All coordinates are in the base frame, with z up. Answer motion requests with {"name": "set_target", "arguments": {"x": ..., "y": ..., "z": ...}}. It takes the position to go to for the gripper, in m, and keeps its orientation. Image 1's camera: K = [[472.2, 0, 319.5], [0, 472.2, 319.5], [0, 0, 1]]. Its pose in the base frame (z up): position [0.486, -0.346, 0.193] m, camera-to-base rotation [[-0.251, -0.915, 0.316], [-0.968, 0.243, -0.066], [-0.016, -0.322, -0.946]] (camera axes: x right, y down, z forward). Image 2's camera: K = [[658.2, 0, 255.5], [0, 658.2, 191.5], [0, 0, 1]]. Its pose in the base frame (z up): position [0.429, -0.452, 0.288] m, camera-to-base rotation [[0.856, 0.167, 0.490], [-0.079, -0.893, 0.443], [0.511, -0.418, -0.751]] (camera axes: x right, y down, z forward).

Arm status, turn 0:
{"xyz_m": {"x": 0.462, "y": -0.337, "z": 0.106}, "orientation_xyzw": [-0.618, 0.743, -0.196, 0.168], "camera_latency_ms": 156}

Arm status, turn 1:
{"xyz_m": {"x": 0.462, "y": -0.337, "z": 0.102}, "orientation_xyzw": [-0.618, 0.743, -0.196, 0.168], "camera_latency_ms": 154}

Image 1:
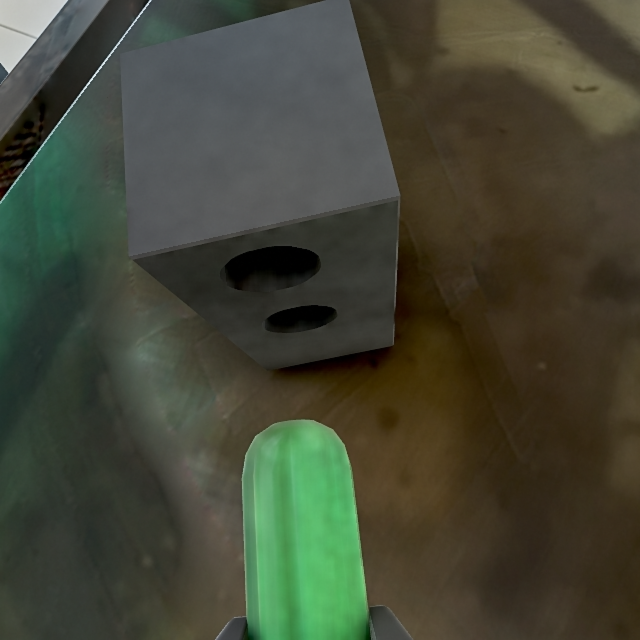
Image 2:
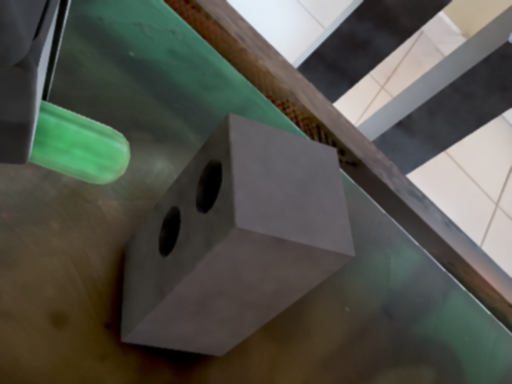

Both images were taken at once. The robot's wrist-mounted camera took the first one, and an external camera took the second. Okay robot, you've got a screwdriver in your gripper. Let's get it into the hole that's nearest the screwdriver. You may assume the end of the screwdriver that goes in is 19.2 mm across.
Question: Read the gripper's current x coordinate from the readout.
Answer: 0.462 m
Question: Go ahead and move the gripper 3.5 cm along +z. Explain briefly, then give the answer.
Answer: Now at {"x": 0.462, "y": -0.337, "z": 0.102}
Move by {"x": 0.000, "y": 0.000, "z": 0.035}
x: 0.462 + 0.000 = 0.462
y: -0.337 + 0.000 = -0.337
z: 0.102 + 0.035 = 0.137
Answer: {"name": "set_target", "arguments": {"x": 0.462, "y": -0.337, "z": 0.137}}
